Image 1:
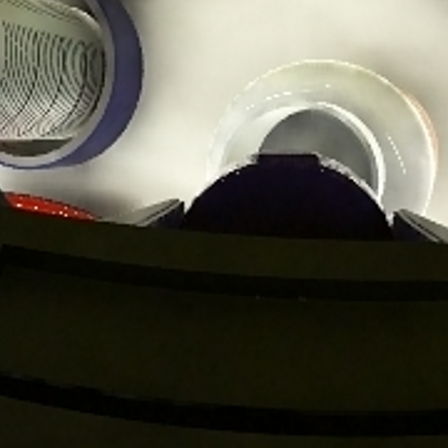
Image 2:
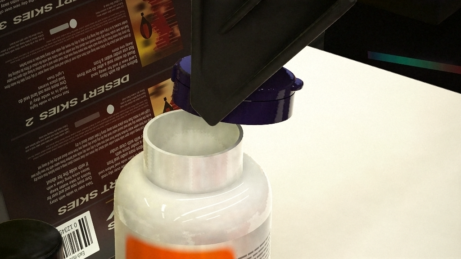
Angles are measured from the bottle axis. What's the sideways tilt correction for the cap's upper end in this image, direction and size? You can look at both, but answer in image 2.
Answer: Left, 7°
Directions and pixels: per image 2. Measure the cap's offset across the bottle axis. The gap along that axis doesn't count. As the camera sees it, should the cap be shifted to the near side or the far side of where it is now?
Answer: the far side
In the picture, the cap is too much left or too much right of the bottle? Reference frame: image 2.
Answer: Too much right
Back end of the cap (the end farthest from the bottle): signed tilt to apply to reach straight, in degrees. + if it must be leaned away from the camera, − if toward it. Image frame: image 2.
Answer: -11°
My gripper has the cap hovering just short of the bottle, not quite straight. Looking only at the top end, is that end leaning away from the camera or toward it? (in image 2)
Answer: Away from the camera.
